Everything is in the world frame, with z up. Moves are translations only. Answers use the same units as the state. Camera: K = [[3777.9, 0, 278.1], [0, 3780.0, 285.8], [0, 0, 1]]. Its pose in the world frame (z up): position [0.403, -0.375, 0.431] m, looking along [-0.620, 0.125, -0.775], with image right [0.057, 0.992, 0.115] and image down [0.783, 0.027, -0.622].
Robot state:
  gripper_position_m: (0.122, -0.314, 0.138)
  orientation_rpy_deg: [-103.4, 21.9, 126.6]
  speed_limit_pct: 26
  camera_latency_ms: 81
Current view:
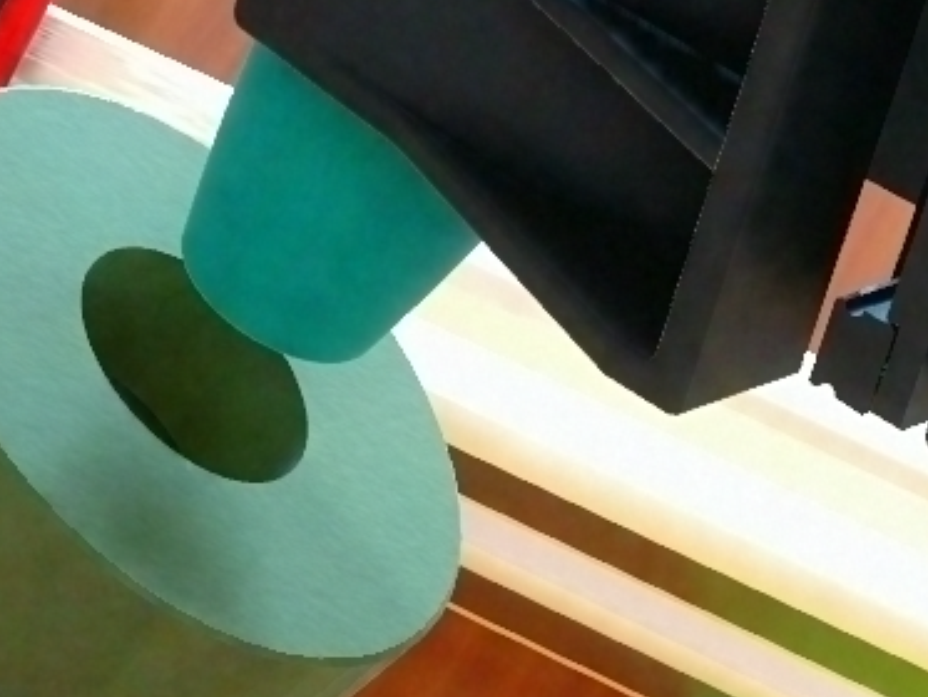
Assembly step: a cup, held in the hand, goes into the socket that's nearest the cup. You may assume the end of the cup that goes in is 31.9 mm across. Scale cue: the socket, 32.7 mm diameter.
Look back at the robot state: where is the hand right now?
(0.122, -0.314, 0.138)
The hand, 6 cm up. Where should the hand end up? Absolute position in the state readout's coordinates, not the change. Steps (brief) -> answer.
Now at (0.122, -0.314, 0.138)
Move by (0.000, 0.000, 0.060)
x: 0.122 + 0.000 = 0.122
y: -0.314 + 0.000 = -0.314
z: 0.138 + 0.060 = 0.198
=> (0.122, -0.314, 0.198)
